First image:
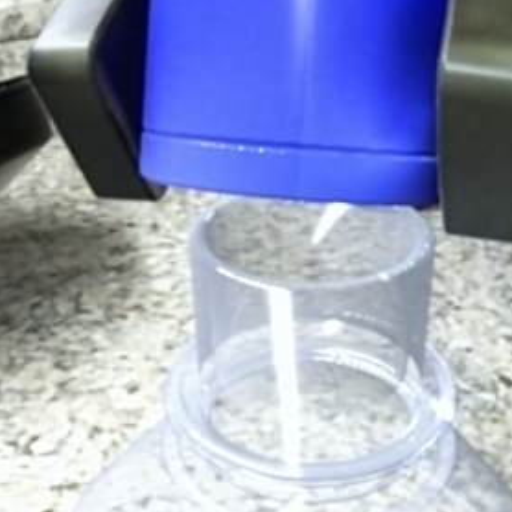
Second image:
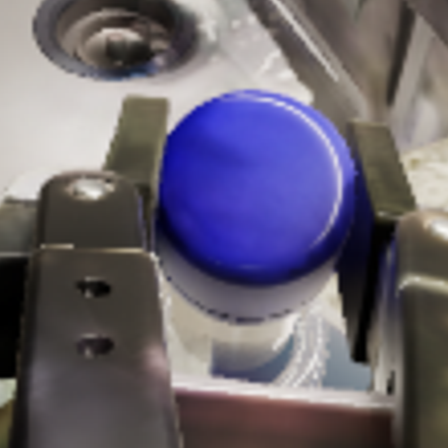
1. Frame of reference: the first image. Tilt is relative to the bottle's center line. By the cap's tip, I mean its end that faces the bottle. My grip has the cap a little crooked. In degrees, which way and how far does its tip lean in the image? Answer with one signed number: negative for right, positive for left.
4°

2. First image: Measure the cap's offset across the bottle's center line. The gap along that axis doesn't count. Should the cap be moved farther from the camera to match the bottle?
Yes

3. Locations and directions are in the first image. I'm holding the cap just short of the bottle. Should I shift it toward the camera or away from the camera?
I should shift it away from the camera.

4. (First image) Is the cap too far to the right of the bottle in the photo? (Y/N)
N

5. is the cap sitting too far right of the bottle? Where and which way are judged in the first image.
no

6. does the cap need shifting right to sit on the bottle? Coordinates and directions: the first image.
yes

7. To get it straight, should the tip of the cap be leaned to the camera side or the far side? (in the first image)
Lean it 17° to the far side.

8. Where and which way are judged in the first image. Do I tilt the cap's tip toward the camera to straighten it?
No.
